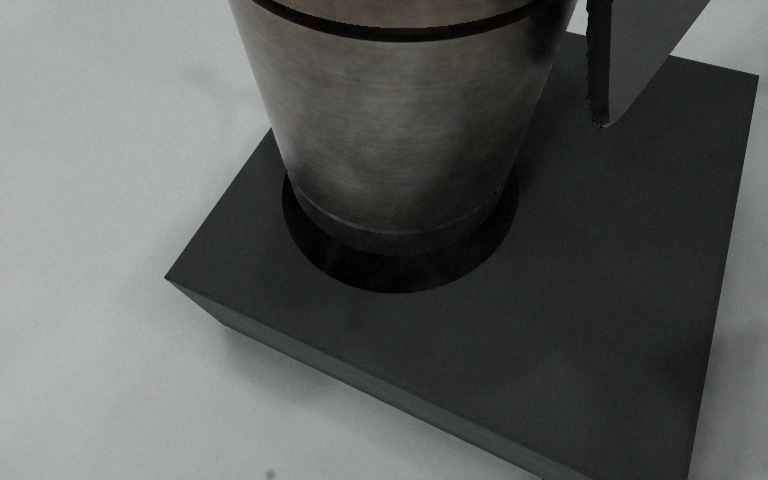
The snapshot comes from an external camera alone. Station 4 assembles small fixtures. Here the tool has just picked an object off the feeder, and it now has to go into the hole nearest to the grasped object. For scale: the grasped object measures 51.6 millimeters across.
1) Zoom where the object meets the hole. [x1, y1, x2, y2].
[160, 0, 610, 450]
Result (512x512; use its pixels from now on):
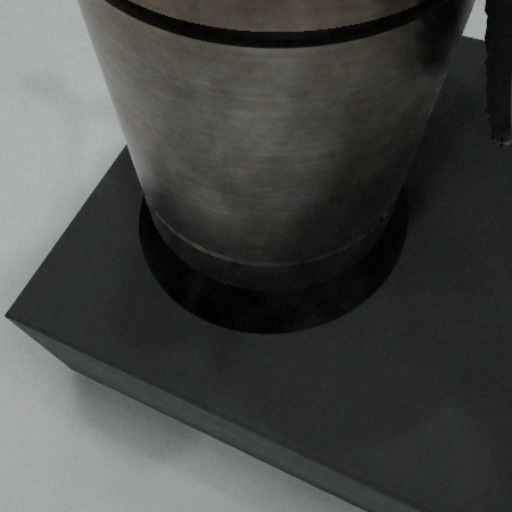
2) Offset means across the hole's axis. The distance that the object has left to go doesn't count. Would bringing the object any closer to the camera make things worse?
No
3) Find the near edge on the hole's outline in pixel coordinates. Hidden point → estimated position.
(283, 333)
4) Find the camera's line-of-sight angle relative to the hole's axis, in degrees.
34°
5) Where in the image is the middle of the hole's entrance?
(271, 208)
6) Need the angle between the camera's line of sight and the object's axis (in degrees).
36°
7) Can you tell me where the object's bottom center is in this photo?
(270, 180)
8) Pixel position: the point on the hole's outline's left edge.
(138, 221)
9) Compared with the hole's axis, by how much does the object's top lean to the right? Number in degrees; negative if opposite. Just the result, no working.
4
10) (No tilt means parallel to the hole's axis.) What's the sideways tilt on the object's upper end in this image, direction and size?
Right, 4°
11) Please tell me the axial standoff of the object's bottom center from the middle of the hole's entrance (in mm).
3.2 mm
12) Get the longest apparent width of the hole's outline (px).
270 px
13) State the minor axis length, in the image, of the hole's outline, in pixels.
224 px
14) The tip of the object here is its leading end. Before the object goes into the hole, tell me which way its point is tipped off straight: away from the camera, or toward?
Away
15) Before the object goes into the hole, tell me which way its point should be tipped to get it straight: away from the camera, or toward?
Toward
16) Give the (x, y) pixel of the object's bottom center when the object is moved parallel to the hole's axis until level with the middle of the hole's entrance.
(271, 189)
